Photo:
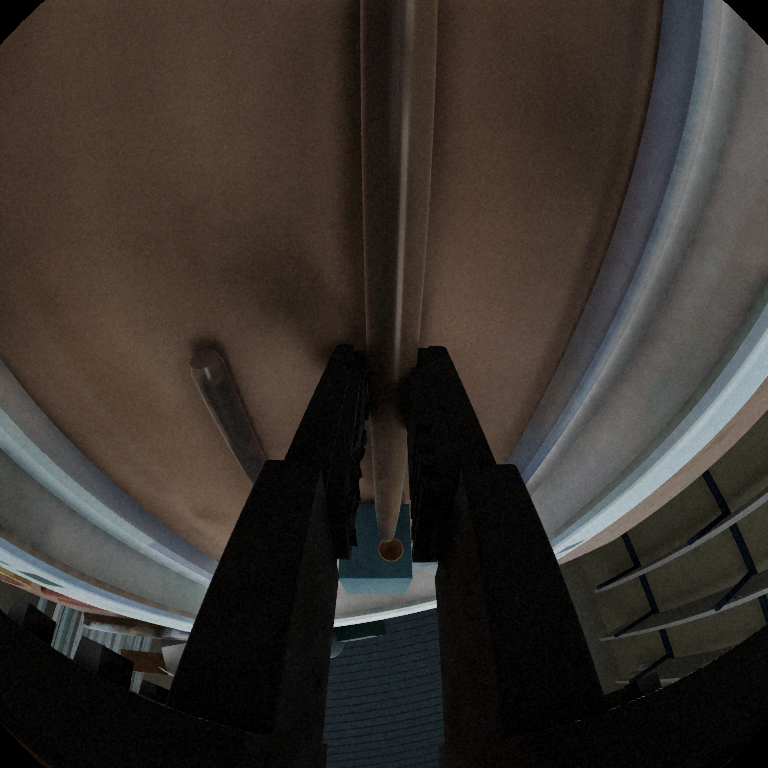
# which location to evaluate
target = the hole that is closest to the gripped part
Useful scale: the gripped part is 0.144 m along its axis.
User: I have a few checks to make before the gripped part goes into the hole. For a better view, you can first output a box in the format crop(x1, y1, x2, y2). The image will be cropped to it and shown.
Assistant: crop(330, 480, 430, 580)
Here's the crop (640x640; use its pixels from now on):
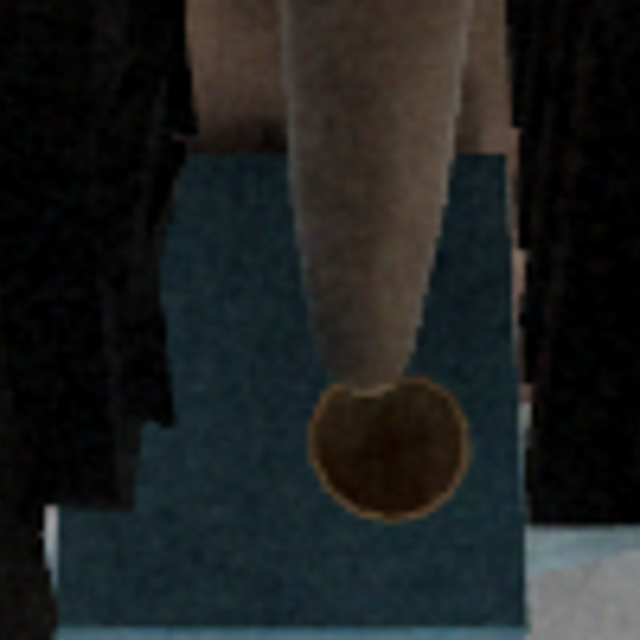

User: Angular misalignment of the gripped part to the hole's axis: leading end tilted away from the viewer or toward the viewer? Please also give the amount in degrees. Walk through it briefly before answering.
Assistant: If it were straight, the gripped part would be seen about 18° from end-on
It's seen about 23° from end-on
Its rear end leans 23 - 18 = 5° away from the viewer, so its leading end points toward the viewer
Answer: toward, 5°

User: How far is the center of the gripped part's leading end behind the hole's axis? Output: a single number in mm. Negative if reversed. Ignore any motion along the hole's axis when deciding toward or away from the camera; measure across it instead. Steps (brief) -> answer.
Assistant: Leading end at (362, 350), hole at (387, 443)
Gap along the axis ≈ 9.4 mm
Pushed straight in, it lands at (359, 396)
Its miss has a component of 44.7 px away from the viewer
Scale that way ≈ 15.67 px/mm
Offset = 44.7 / 15.67 = 2.9 mm
Answer: 2.9

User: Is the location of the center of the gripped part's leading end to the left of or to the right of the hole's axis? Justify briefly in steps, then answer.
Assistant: Leading end at (362, 350), hole at (387, 443)
Gap along the axis ≈ 9.4 mm
Pushed straight in, it lands at (359, 396)
Its miss has a component of 31.9 px to the left
Scale that way ≈ 16.87 px/mm
Offset = 31.9 / 16.87 = 1.9 mm
Answer: left
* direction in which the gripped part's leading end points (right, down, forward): [-0.01, 0.73, 0.68]
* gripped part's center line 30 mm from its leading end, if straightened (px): (375, 147)
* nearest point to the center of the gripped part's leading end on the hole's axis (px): (392, 400)
